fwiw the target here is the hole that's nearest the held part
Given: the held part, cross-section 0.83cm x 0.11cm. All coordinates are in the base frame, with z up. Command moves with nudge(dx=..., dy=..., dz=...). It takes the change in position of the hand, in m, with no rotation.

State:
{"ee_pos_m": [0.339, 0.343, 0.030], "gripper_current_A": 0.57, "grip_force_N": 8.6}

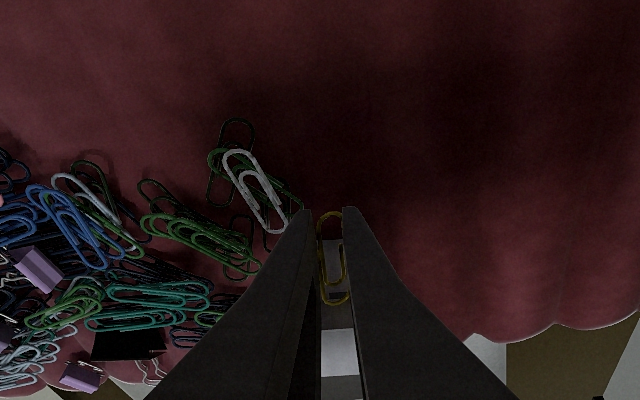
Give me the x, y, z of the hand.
[0.339, 0.343, 0.030]
